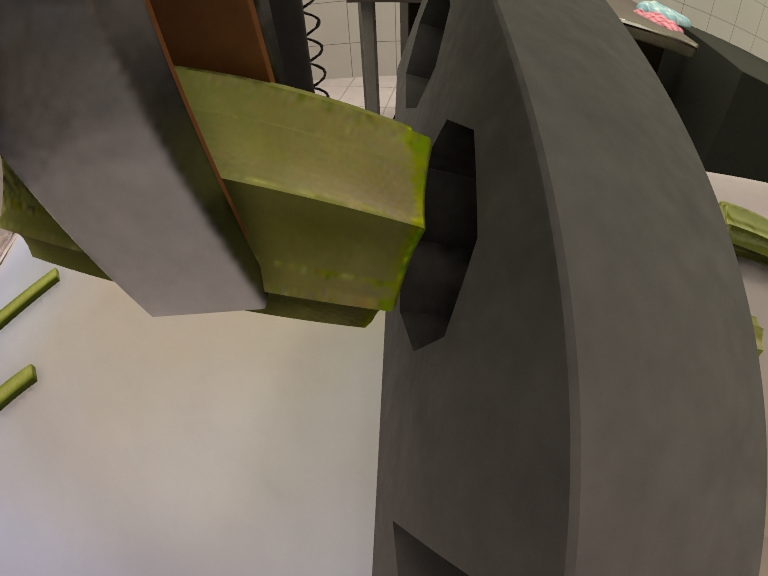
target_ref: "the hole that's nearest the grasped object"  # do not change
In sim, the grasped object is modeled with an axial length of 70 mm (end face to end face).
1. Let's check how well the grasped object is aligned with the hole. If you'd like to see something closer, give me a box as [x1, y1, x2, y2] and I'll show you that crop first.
[140, 10, 560, 430]
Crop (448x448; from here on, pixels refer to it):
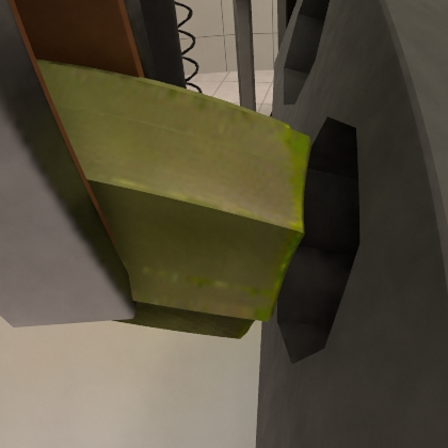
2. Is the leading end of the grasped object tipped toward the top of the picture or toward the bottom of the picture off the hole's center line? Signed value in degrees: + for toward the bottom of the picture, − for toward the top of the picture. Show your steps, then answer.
Leading end at (268, 229)
20 mm back along its center line: (158, 202)
If it were straight, that would be at (156, 212)
The difference has a component of 9.9 px toward the top of the picture
At about 5.82 px/mm, that's 9.9 / 5.82 = 1.7 mm
Its back end leans asin(1.7 / 20) = 5° that way, so its leading end points toward the bottom of the picture
=> 5
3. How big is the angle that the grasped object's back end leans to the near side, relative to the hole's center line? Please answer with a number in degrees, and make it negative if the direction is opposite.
5
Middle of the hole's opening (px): (309, 237)
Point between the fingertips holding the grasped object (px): (95, 209)
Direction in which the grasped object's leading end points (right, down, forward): [0.94, 0.20, 0.29]
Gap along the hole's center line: 7.7 mm
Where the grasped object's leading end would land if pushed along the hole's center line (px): (309, 237)
